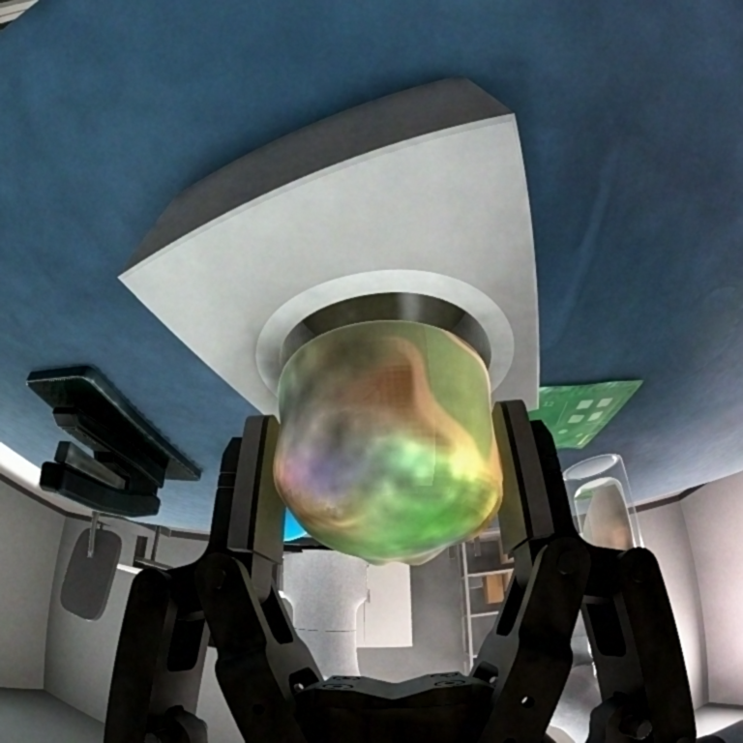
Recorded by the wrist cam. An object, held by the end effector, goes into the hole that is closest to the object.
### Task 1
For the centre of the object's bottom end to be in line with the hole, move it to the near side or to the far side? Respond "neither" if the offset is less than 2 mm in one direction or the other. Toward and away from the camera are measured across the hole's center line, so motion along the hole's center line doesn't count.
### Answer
near side

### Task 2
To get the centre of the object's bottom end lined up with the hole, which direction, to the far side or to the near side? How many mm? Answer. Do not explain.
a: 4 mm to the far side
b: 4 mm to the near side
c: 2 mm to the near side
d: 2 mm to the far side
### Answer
b

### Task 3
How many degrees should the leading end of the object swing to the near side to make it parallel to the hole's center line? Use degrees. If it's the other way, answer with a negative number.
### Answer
1

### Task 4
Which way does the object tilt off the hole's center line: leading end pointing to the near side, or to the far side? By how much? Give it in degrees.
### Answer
1° to the far side

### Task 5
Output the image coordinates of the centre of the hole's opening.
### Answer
[385, 370]

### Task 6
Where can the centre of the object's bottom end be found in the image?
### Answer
[383, 386]

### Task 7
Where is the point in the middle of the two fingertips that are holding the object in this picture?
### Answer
[386, 431]

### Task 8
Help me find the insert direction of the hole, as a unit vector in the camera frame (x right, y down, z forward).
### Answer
[-0.01, -0.80, 0.60]

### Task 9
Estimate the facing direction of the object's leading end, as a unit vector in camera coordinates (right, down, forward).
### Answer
[-0.02, -0.79, 0.61]

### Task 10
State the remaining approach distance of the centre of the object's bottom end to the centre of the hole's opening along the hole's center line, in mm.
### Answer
3 mm

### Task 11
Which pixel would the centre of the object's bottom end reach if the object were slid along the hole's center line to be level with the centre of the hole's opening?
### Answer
[383, 379]

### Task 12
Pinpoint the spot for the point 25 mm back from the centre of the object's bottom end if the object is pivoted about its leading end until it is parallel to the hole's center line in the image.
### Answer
[385, 464]
